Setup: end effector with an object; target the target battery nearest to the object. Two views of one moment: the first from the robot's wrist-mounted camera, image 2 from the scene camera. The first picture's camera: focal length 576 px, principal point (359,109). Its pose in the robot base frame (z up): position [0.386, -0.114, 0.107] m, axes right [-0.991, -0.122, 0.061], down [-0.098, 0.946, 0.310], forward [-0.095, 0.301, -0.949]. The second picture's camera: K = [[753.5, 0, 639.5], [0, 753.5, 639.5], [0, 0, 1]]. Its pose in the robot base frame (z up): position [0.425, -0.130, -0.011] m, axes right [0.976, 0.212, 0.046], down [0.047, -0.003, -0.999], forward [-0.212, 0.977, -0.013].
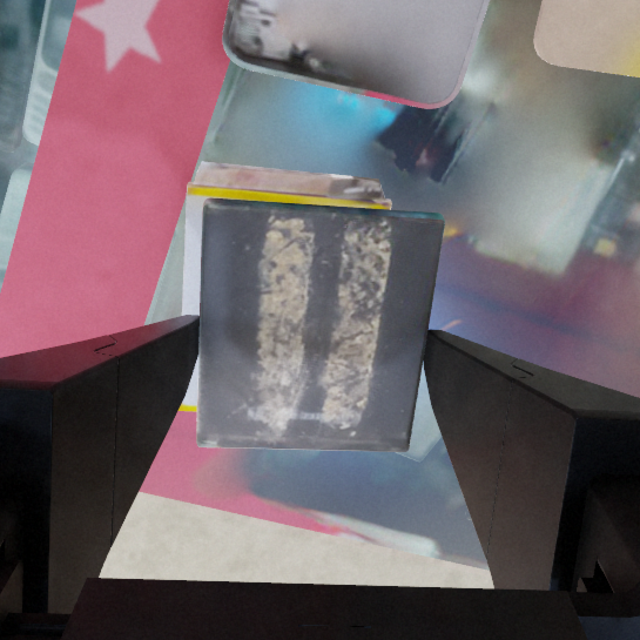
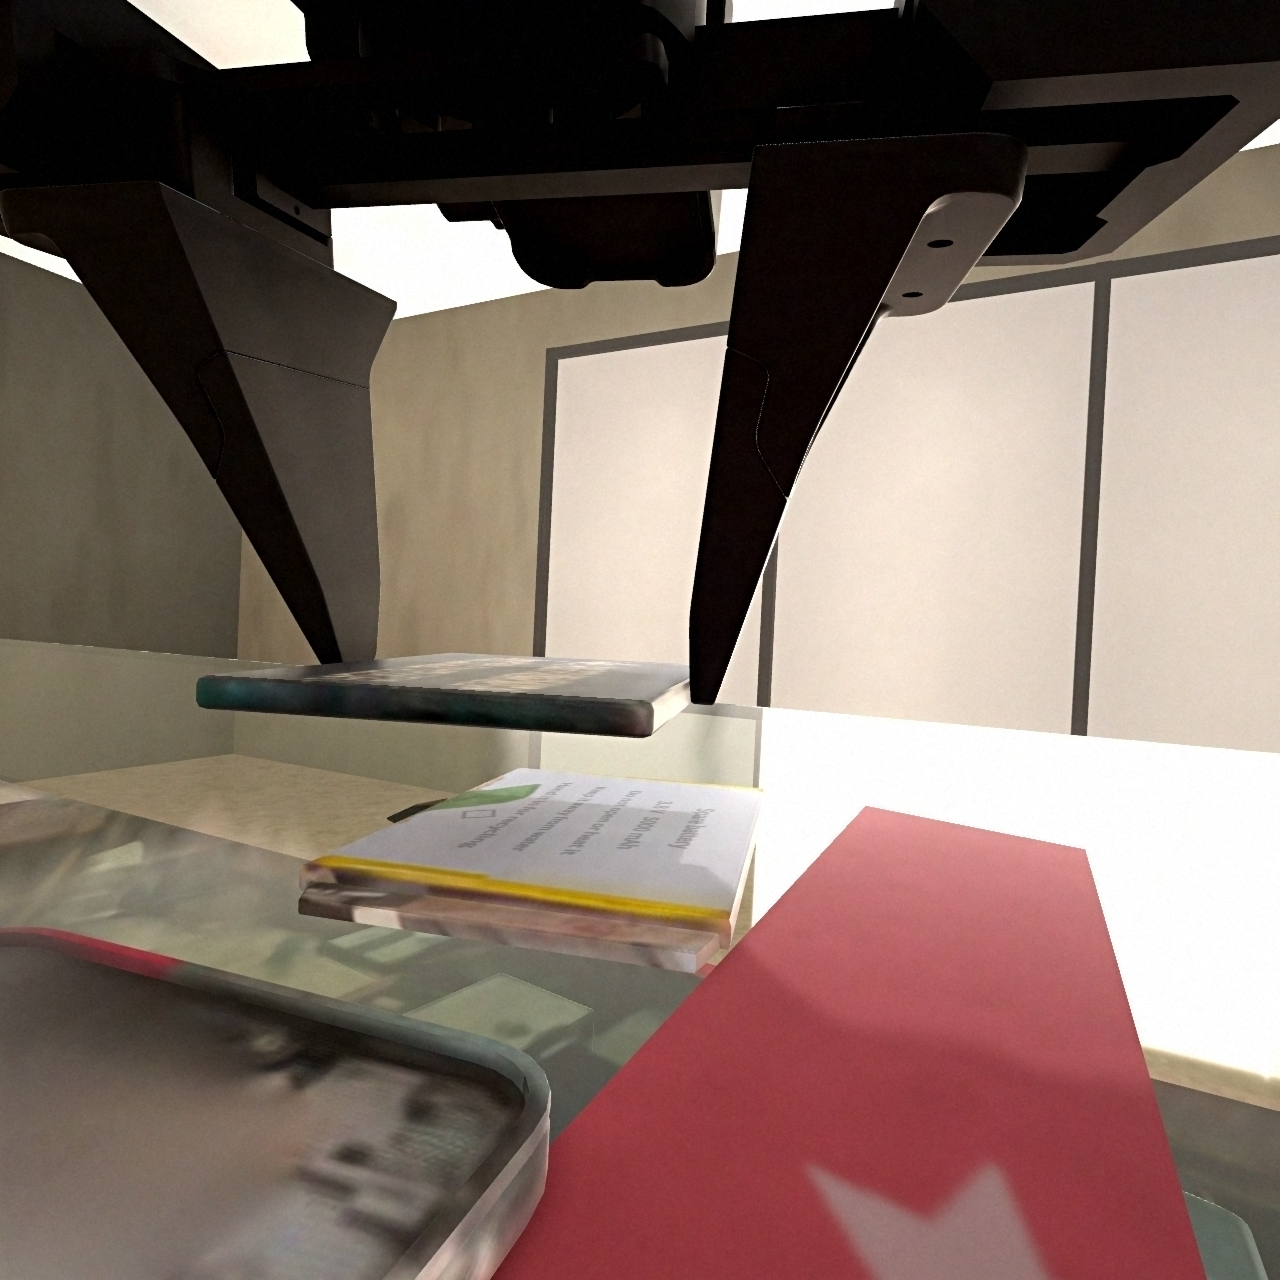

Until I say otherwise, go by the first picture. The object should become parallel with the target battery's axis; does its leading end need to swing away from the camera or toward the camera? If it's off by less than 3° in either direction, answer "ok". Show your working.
Leading end at (314,329)
10 mm back along its center line: (314,355)
If it were straight, that would be at (314,355)
The difference has a component of 0.6 px toward the camera
At about 3.22 px/mm, that's 0.6 / 3.22 = 0.2 mm
Its back end leans asin(0.2 / 10) = 1° that way, so its leading end points away from the camera
Answer: ok
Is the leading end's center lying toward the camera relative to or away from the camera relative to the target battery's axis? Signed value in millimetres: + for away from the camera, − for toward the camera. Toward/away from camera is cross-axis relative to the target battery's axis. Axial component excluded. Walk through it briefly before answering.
The first picture: leading end at (314,329), target battery at (278,313)
The second picture: leading end at (516,694), target battery at (589,816)
Let g be the gap along the axis, d the offset away from the first picture's camera, and s the offset to the right in the first picture
s ≈ 10.7 mm
In the first picture it looks 3.3 mm out along the axis: 0.61 g + 0.79 d - 0.04 s = 3.3
In the second picture it looks 19.7 mm out along the axis: 0.97 g + 0.24 d + 0.06 s = 19.7
Solving: g = 22.8 mm, d = -12.9 mm
Answer: -12.9
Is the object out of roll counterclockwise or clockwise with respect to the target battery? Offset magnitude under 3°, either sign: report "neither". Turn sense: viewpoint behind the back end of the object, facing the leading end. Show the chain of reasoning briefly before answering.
Across its leading end, its midline runs from (201,324) to (424,333)
Matched to the target battery, that would run from (201,322) to (423,335)
So it's rolled about 1° counterclockwise
Answer: neither
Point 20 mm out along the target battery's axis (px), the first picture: (273,359)
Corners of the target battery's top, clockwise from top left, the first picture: (183,185), (393,202), (359,421), (175,412)
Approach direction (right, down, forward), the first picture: [-0.06, -0.31, 0.95]
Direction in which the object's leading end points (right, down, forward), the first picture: [-0.07, -0.29, 0.95]
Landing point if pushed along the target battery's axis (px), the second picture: (510,828)
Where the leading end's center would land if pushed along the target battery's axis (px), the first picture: (315,279)
